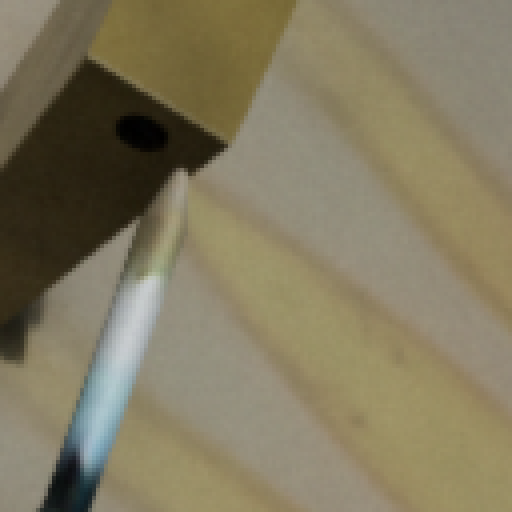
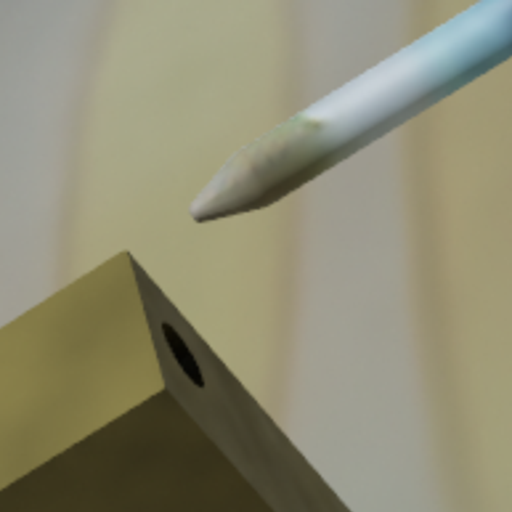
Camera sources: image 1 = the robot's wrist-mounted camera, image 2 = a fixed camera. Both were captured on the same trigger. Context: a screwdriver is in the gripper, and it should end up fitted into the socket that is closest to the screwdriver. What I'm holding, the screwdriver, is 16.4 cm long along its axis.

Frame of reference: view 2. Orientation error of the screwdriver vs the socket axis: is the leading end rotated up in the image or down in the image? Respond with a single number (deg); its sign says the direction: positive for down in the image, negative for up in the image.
0

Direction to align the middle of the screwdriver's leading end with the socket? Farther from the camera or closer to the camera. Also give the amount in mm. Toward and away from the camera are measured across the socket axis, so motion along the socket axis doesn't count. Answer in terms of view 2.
2.4 mm farther

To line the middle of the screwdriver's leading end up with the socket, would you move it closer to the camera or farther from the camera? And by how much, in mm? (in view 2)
2.4 mm farther

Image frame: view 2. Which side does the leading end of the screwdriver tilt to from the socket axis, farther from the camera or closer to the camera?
closer

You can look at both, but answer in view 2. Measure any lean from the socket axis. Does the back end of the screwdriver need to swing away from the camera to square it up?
No

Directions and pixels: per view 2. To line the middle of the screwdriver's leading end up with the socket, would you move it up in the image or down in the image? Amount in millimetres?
9.8 mm down

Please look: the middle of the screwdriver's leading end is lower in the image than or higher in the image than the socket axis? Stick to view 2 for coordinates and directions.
higher
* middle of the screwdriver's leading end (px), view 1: (181, 171)
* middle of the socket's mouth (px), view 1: (141, 133)
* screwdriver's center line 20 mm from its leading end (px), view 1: (127, 341)
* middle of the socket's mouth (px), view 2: (183, 354)
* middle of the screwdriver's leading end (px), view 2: (192, 216)
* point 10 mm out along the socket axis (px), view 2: (277, 296)
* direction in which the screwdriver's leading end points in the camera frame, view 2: [-0.84, 0.54, 0.05]
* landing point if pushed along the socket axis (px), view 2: (118, 263)
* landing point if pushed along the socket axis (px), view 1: (208, 111)

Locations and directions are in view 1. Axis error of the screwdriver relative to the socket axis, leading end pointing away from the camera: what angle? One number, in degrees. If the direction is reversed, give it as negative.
-9

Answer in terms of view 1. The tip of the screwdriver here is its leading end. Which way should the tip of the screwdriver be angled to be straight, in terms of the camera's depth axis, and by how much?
Away from the camera, 9°

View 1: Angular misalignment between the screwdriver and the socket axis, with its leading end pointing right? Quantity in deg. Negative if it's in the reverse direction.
-7

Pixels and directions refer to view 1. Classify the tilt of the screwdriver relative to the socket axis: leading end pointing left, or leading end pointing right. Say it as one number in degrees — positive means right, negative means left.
-7
